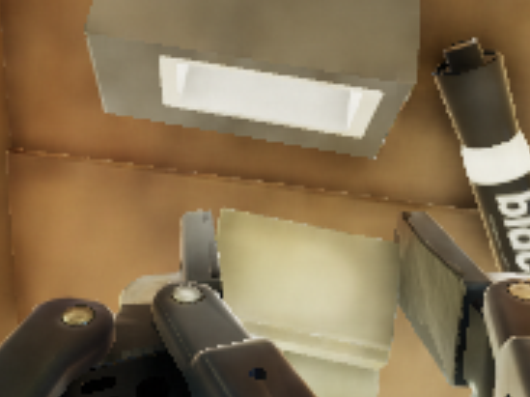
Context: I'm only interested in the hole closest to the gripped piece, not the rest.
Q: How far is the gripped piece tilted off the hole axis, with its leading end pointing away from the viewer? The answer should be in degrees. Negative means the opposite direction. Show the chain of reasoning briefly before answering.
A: If it were straight, the gripped piece would be seen about 71° from end-on
It's seen about 71° from end-on
Its rear end leans 71 - 71 = 0°
So: 0

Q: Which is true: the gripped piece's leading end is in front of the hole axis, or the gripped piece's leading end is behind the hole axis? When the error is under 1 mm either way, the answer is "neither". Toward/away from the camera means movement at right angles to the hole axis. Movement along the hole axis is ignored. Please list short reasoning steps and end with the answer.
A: Leading end at (306, 236), hole at (265, 98)
Gap along the axis ≈ 28.7 mm
Pushed straight in, it lands at (319, 132)
Its miss has a component of 25.4 px away from the viewer
Scale that way ≈ 1.83 px/mm
Offset = 25.4 / 1.83 = 13.9 mm
So: behind

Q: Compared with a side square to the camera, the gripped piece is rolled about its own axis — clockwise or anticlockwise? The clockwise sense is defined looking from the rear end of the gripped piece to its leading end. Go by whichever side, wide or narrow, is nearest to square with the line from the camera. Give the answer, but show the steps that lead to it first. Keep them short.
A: Across its leading end, its midline runs from (219, 219) to (395, 254)
Square to the camera, that would run from (220, 221) to (397, 251)
So it's rolled about 5° clockwise
So: clockwise

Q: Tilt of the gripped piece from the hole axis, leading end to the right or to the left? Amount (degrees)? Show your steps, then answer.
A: Leading end at (306, 236)
20 mm back along its center line: (295, 318)
If it were straight, that would be at (296, 318)
The difference has a component of 1.3 px to the left
At about 4.4 px/mm, that's 1.3 / 4.4 = 0.3 mm
Its rear end leans asin(0.3 / 20) = 1° that way, so its leading end points to the right
So: 1° right
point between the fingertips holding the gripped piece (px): (300, 245)
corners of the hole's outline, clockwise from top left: (176, 62), (363, 93), (346, 132), (178, 103)
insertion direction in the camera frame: [0.19, -0.87, 0.45]
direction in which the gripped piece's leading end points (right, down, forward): [0.21, -0.86, 0.46]
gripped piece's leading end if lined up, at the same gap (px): (247, 206)
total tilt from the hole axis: 1°
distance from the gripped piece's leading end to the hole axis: 20.3 mm
